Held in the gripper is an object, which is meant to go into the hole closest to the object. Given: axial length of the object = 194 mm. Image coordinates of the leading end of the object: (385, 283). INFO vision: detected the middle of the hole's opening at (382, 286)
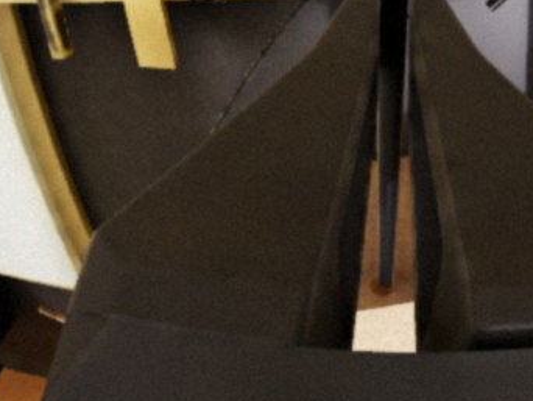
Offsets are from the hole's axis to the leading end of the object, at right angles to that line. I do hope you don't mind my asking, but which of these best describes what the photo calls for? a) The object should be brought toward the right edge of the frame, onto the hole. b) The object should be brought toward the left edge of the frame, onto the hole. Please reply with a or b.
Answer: b
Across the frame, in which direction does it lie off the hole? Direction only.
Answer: right
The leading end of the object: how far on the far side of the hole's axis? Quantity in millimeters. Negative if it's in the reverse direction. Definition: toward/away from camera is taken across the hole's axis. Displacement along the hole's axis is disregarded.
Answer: 0
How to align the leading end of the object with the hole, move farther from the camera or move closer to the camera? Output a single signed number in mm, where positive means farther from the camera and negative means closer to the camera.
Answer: 0
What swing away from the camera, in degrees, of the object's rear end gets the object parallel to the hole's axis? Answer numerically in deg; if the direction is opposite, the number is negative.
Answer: -2
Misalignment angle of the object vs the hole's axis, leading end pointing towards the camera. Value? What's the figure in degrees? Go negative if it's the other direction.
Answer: +2
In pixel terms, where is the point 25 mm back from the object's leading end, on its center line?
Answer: (389, 207)
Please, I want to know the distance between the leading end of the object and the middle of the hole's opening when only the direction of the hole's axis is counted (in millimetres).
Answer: 1
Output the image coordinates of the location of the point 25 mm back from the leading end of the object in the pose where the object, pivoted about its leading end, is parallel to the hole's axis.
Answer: (389, 210)
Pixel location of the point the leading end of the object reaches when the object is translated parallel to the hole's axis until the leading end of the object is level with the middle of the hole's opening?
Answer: (385, 286)
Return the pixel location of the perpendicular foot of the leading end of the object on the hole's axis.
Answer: (383, 283)
